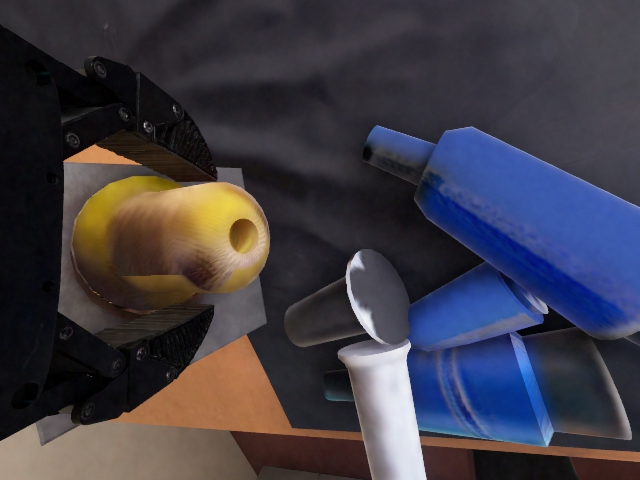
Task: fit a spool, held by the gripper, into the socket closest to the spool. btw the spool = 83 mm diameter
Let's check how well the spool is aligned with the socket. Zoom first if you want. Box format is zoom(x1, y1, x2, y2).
zoom(0, 90, 390, 480)
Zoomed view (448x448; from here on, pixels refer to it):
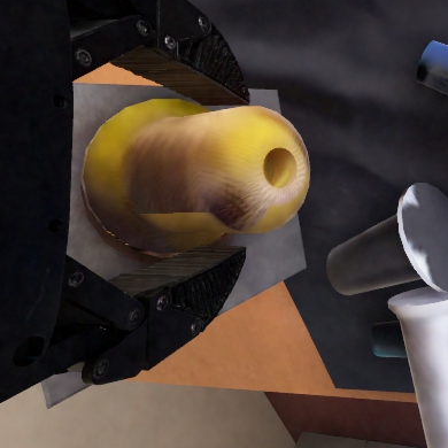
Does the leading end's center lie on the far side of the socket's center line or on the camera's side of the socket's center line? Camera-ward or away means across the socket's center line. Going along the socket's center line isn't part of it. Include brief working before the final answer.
Leading end at (179,175), socket at (183,184)
Gap along the axis ≈ 11.3 mm
Pushed straight in, it lands at (170,176)
Its miss has a component of 12.3 px towards the camera
Scale that way ≈ 1.83 px/mm
Offset = 12.3 / 1.83 = 6.7 mm
So: Camera's side
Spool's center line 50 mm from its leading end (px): (226,171)
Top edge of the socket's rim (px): (178,112)
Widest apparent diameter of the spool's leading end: 166 px
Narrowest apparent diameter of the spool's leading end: 152 px
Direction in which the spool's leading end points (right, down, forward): [-0.79, 0.04, 0.61]
